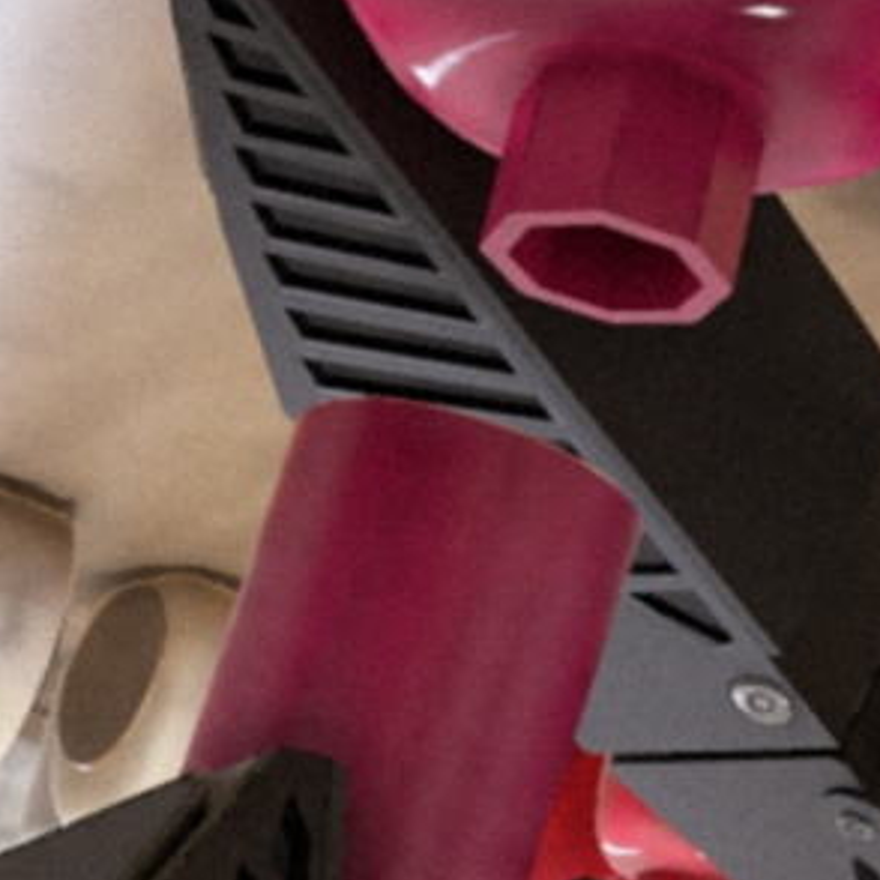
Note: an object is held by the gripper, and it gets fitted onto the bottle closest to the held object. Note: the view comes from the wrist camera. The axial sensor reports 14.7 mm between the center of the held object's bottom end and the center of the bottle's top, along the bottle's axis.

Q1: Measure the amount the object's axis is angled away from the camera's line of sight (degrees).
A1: 74.2°

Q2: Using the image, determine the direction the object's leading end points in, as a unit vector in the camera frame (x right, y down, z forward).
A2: [0.31, -0.94, 0.16]

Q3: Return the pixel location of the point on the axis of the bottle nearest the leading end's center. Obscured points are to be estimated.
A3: [543, 526]

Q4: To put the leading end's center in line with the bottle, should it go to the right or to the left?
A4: Right

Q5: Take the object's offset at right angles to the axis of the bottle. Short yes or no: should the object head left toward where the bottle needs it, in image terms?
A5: No

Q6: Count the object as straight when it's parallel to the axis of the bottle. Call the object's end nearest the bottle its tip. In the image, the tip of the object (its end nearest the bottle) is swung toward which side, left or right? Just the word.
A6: right

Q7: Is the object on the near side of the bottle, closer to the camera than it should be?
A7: Yes

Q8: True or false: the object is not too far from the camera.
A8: True

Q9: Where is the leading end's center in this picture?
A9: [472, 466]

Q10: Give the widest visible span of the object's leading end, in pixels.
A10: 363 px

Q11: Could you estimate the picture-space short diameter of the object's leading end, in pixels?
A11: 99 px

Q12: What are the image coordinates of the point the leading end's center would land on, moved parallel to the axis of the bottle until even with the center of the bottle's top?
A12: [539, 201]

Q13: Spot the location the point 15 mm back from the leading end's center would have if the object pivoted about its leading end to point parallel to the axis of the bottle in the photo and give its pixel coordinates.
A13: [401, 751]
